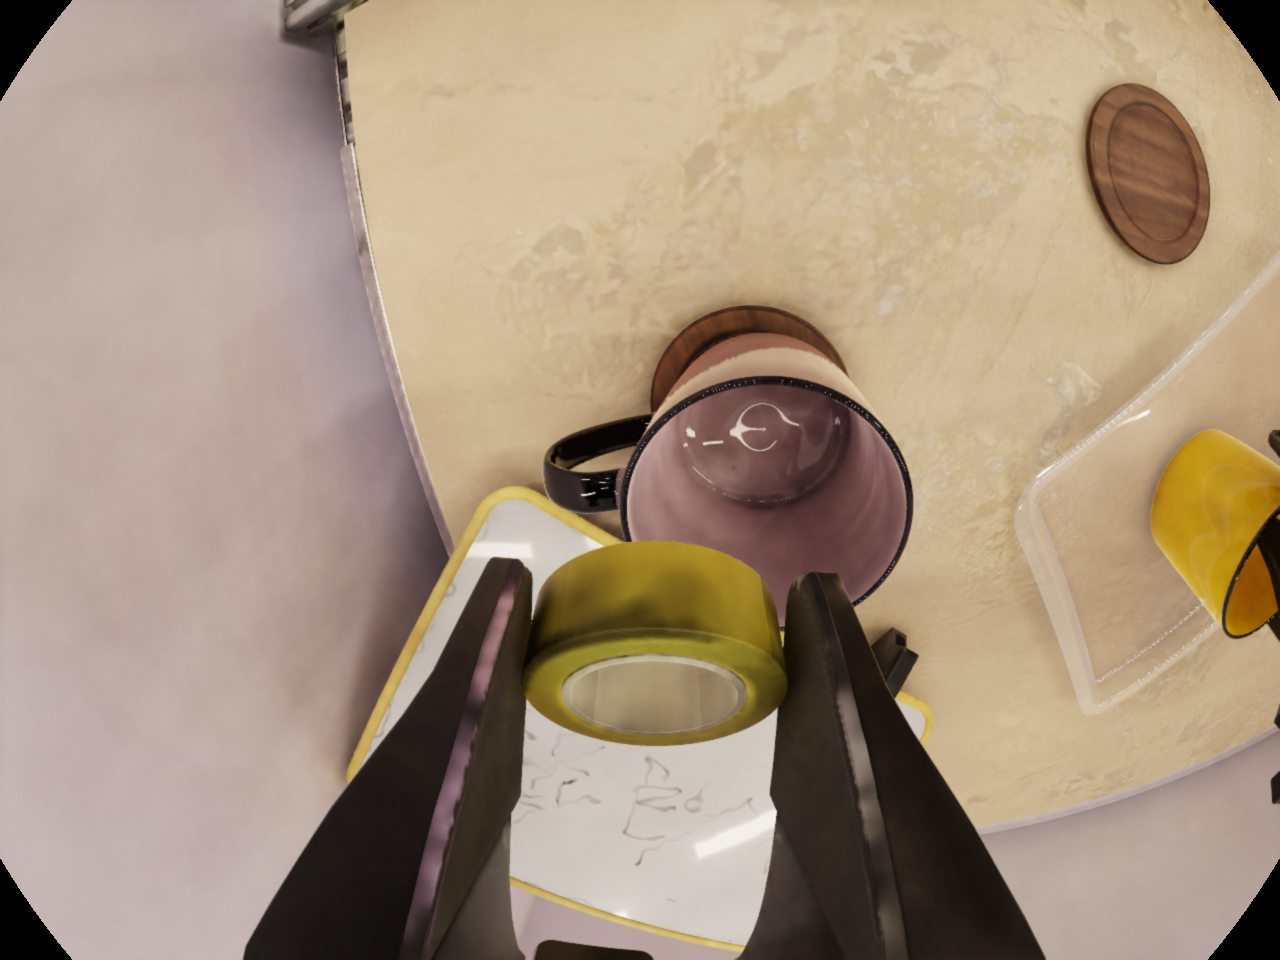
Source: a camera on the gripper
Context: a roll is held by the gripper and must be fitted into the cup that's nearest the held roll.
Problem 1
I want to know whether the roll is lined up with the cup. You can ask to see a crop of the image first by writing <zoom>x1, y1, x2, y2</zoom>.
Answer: <zoom>380, 240, 1100, 960</zoom>
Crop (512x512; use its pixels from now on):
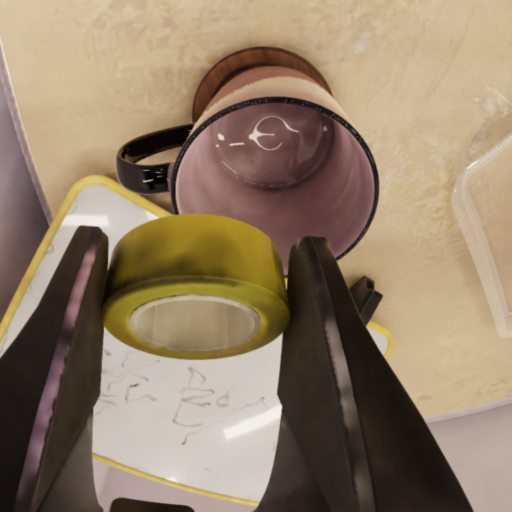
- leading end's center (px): (195, 271)
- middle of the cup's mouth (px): (275, 201)
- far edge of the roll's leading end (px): (194, 311)
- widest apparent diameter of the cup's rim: 197 px
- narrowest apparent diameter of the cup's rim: 170 px
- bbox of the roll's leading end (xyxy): [110, 212, 280, 311]
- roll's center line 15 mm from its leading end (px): (195, 319)
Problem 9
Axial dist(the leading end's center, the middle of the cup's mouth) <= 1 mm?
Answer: no
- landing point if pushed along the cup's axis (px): (220, 174)
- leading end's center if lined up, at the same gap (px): (276, 305)
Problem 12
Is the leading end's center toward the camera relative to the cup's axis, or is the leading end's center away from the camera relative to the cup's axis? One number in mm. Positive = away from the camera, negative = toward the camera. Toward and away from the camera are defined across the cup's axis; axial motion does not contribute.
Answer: -10.2
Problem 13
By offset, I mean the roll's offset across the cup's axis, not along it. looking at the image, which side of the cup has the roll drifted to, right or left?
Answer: left
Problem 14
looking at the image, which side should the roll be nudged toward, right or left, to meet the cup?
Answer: right
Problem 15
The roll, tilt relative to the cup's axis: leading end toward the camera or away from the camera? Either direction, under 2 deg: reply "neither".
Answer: toward
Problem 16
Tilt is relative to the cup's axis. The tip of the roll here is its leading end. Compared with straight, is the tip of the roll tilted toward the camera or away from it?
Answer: The tip is tilted 12° toward the camera.
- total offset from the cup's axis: 25.9 mm
